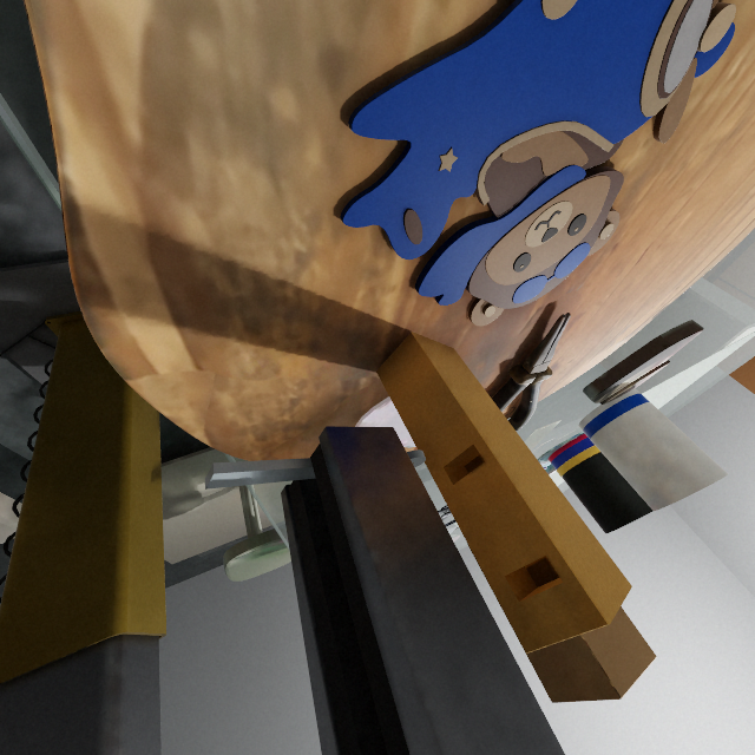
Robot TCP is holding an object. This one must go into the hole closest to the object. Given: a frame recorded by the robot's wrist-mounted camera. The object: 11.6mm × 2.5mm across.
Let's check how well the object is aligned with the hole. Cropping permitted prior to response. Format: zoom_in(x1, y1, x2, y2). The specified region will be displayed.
zoom_in(370, 390, 500, 520)
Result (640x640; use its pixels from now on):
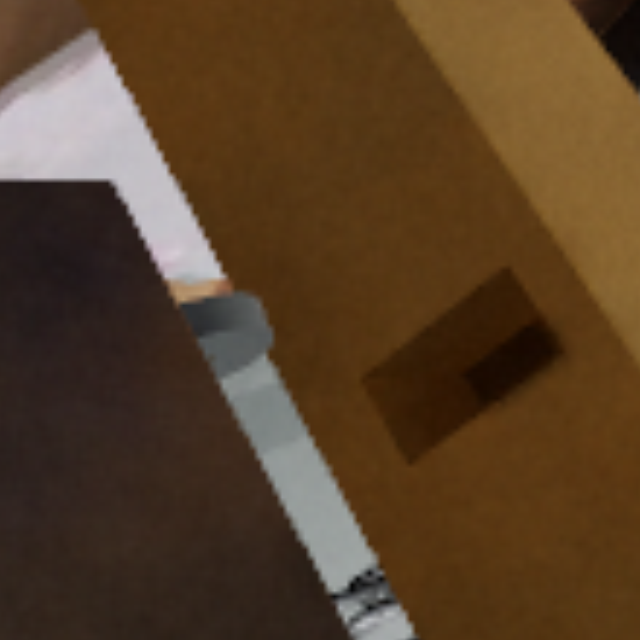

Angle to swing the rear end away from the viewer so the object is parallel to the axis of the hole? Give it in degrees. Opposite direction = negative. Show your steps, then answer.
Leading end at [248, 344]
10 mm back along its center line: [139, 353]
If it were straight, that would be at [154, 347]
The difference has a component of 16.3 px away from the viewer
At about 11.56 px/mm, that's 16.3 / 11.56 = 1.4 mm
Its rear end leans asin(1.4 / 10) = 8° that way, so its leading end points toward the viewer
Answer: -8
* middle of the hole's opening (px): [457, 366]
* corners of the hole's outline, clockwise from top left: [359, 379], [507, 263], [565, 352], [408, 466]
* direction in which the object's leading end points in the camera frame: [0.79, 0.10, 0.60]
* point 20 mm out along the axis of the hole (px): [312, 374]
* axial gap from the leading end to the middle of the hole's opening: 26.5 mm
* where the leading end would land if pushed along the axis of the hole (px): [448, 338]
